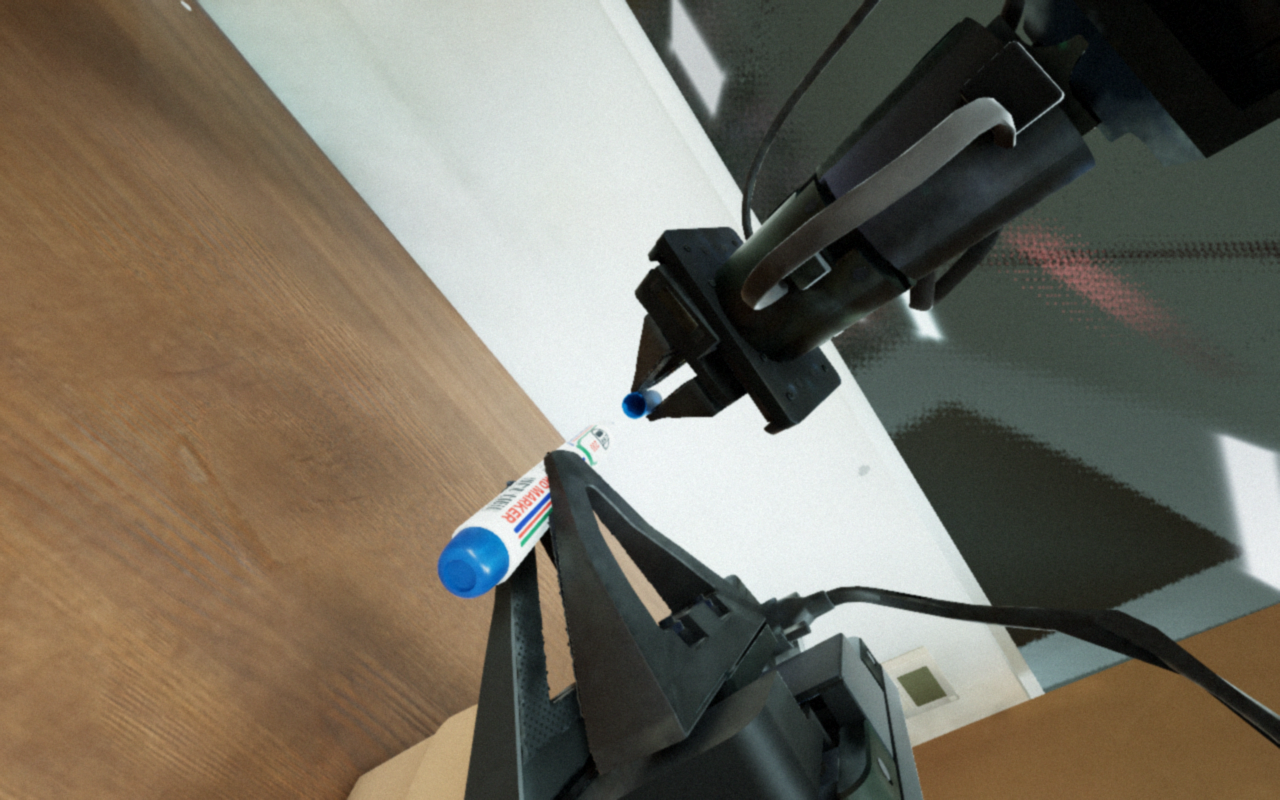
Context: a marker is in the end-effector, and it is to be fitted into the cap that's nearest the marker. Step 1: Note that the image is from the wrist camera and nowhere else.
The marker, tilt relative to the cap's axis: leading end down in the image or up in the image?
up
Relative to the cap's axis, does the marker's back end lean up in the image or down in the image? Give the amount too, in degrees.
down, 8°
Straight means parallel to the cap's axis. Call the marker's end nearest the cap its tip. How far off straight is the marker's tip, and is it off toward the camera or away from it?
5°, away from the camera
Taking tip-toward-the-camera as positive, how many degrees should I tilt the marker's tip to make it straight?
5 degrees
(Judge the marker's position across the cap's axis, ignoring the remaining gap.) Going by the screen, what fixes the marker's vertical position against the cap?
Bring it higher
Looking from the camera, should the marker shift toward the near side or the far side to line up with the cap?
Near side
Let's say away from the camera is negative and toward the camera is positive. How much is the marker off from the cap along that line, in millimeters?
-5.5 mm
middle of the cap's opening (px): (634, 405)
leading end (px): (612, 424)
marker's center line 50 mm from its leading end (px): (581, 454)
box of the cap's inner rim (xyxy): [623, 394, 645, 417]
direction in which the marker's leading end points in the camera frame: [0.18, -0.19, 0.97]
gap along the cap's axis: 25.7 mm
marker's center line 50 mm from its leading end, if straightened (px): (566, 440)
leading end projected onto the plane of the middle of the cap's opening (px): (628, 418)
